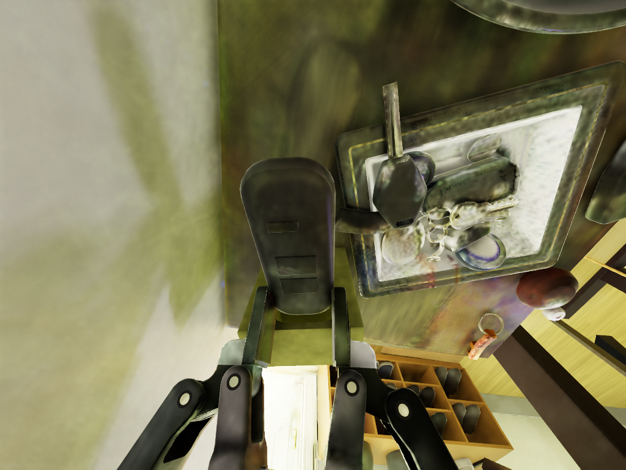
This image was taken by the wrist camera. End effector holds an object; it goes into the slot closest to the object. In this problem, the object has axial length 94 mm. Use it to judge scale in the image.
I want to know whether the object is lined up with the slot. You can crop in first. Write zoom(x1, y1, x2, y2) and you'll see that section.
zoom(180, 150, 420, 390)
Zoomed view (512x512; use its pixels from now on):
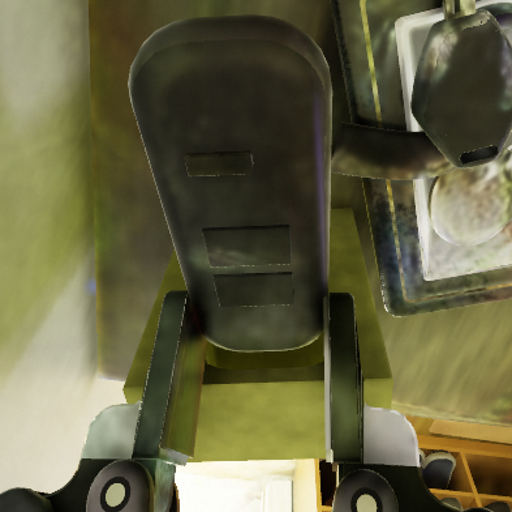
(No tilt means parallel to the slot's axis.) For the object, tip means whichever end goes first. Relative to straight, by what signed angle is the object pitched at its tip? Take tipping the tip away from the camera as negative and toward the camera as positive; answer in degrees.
-11°
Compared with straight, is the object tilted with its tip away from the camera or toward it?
It's tilted with its tip away from the camera.
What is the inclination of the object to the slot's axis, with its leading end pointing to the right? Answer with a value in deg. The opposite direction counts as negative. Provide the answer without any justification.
1
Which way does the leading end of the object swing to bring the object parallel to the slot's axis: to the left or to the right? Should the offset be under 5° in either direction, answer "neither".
neither
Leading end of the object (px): (265, 338)
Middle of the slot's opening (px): (267, 347)
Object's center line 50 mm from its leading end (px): (248, 215)
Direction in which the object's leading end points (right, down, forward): [0.05, 0.77, 0.63]
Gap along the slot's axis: 3.5 mm
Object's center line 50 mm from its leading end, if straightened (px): (249, 190)
